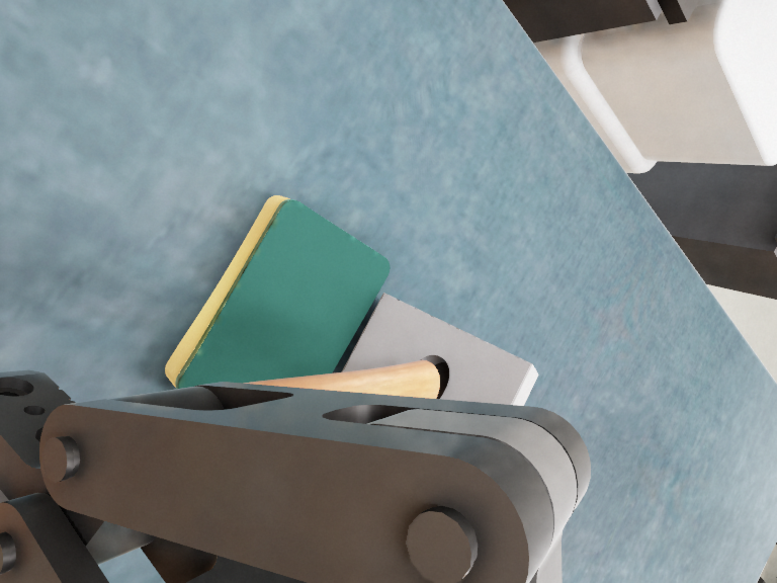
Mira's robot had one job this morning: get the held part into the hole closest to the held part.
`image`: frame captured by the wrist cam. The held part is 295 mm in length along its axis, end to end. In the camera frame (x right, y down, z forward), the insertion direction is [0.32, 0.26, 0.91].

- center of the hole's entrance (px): [426, 381]
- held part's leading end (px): [420, 388]
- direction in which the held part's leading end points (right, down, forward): [0.51, 0.04, 0.86]
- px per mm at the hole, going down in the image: 1.9
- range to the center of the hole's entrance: 28.9 cm
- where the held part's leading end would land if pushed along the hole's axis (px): [433, 393]
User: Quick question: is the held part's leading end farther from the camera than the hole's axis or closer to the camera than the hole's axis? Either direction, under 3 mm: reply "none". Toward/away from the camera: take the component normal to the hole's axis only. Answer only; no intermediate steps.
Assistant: closer
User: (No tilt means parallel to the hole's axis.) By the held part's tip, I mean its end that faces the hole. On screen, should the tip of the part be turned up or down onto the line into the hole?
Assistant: down
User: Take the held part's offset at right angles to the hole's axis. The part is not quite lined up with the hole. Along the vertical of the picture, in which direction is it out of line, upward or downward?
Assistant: Downward
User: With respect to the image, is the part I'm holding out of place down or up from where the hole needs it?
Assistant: down
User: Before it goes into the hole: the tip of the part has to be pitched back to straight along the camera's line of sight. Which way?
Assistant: Away from the lens
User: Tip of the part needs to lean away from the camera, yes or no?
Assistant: Yes
